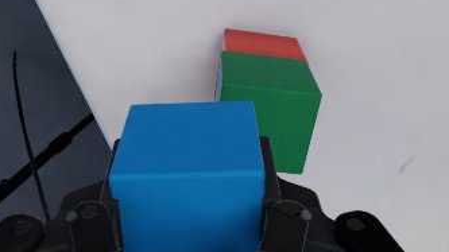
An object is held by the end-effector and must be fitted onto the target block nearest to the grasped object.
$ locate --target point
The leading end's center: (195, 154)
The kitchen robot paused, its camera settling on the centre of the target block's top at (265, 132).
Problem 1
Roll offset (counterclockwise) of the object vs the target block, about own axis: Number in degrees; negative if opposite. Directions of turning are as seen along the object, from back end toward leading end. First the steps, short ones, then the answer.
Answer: Across its leading end, its midline runs from (137, 156) to (253, 152)
Matched to the target block, that would run from (136, 148) to (252, 160)
So it's rolled about 9° counterclockwise
Answer: 9
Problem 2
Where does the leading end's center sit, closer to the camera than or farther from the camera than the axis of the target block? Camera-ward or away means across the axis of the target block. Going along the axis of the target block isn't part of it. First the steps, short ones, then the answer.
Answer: Leading end at (195, 154), target block at (265, 132)
Gap along the axis ≈ 44.9 mm
Pushed straight on, it lands at (197, 108)
Its miss has a component of 30.1 px closer to the camera
Scale that way ≈ 1.75 px/mm
Offset = 30.1 / 1.75 = 17.2 mm
Answer: closer
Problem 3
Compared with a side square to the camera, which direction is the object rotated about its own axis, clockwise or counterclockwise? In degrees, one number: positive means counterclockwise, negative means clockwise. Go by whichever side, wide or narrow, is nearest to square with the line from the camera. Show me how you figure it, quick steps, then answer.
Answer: Across its leading end, its midline runs from (137, 156) to (253, 152)
Square to the camera, that would run from (136, 151) to (252, 157)
So it's rolled about 6° counterclockwise
Answer: 6
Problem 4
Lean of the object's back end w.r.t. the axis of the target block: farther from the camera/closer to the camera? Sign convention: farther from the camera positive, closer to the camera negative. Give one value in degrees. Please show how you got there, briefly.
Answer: If it were straight, the object would be seen about 31° from end-on
It's seen about 33° from end-on
Its back end leans 33 - 31 = 2° farther from the camera, so its leading end points closer to the camera
Answer: 2
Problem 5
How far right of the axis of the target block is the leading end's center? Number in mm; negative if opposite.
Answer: -33.2
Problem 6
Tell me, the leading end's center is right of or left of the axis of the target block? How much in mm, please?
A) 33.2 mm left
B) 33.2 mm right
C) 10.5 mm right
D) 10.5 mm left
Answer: A
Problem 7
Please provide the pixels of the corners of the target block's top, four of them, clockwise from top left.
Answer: (223, 83), (323, 94), (302, 176), (211, 167)
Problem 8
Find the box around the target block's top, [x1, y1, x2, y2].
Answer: [211, 83, 323, 176]
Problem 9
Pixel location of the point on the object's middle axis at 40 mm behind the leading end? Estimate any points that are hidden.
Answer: (191, 217)
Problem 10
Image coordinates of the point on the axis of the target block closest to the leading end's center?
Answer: (275, 181)
